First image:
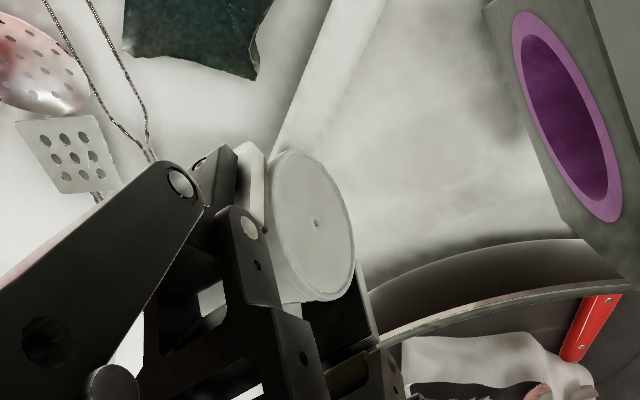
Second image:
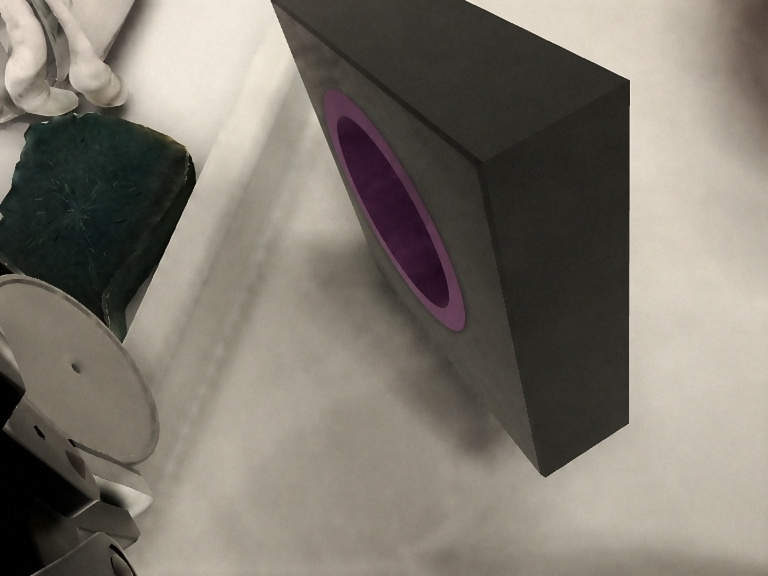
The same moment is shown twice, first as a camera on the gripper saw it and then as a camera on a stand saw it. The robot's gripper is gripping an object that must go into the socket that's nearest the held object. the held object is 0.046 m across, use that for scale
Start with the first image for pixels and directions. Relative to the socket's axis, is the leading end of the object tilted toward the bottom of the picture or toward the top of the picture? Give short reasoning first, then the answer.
Leading end at (319, 221)
10 mm back along its center line: (291, 230)
If it were straight, that would be at (290, 233)
The difference has a component of 2.8 px toward the top of the picture
At about 3.29 px/mm, that's 2.8 / 3.29 = 0.9 mm
Its tail end leans asin(0.9 / 10) = 5° that way, so its leading end points toward the bottom of the picture
Answer: down

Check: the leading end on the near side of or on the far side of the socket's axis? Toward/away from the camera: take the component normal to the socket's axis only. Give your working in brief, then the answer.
The first image: leading end at (319, 221), socket at (559, 118)
The second image: leading end at (80, 365), socket at (390, 215)
Let g be the gap along the axis, d the offset away from the first image's camera, and s the offset downward in the first image
s ≈ 0.6 mm
In the first image it looks 67.7 mm out along the axis: 0.97 g + 0.23 d = 67.7
In the second image it looks -4.1 mm across the axis (down is positive): 0.89 d + 0.45 s = -4.1
Solving: g = 71.0 mm, d = -4.9 mm
Answer: near side

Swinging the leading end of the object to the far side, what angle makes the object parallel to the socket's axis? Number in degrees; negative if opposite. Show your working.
Leading end at (319, 221)
10 mm back along its center line: (291, 230)
If it were straight, that would be at (290, 233)
The difference has a component of 2.2 px to the far side
At about 1.16 px/mm, that's 2.2 / 1.16 = 1.9 mm
Its tail end leans asin(1.9 / 10) = 11° that way, so its leading end points to the near side
Answer: 11
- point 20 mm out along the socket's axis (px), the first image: (485, 149)
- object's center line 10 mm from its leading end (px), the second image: (41, 394)
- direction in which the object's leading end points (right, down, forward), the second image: [0.80, -0.59, -0.03]
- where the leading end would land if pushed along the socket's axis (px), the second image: (383, 197)
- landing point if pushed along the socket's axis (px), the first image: (565, 118)
